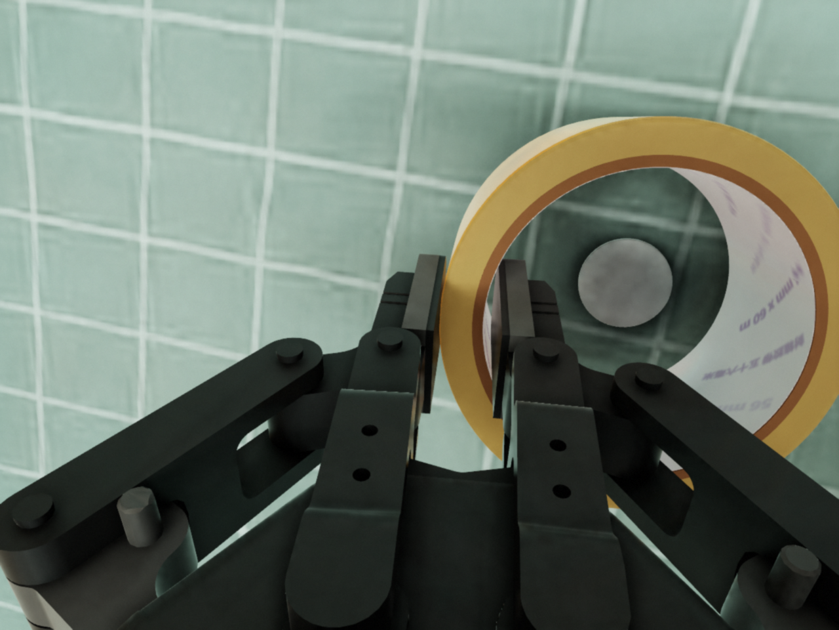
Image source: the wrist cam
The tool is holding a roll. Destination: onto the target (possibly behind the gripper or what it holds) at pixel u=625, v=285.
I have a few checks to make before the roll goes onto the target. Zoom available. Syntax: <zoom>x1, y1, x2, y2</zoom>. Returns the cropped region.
<zoom>379, 60, 839, 520</zoom>
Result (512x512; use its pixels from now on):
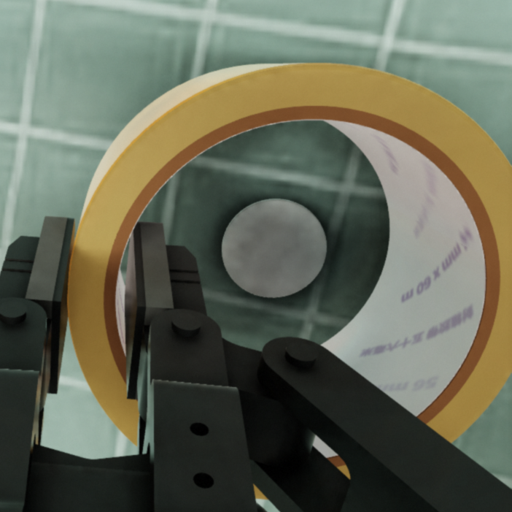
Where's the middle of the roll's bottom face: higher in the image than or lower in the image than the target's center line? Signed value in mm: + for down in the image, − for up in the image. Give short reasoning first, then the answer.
Leading end at (250, 242), target at (274, 251)
Gap along the axis ≈ 4.8 mm
Pushed straight on, it lands at (249, 238)
Its miss has a component of 11.7 px up in the image
Scale that way ≈ 3.46 px/mm
Offset = 11.7 / 3.46 = 3.4 mm
Final answer: -3.4
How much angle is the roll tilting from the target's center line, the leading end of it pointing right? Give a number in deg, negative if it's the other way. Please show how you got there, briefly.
Leading end at (250, 242)
50 mm back along its center line: (290, 296)
If it were straight, that would be at (266, 294)
The difference has a component of 24.6 px right
At about 4.92 px/mm, that's 24.6 / 4.92 = 5.0 mm
Its tail end leans asin(5.0 / 50) = 6° that way, so its leading end points left
Final answer: -6
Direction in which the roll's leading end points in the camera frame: [0.10, -0.29, 0.95]
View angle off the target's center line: 15°
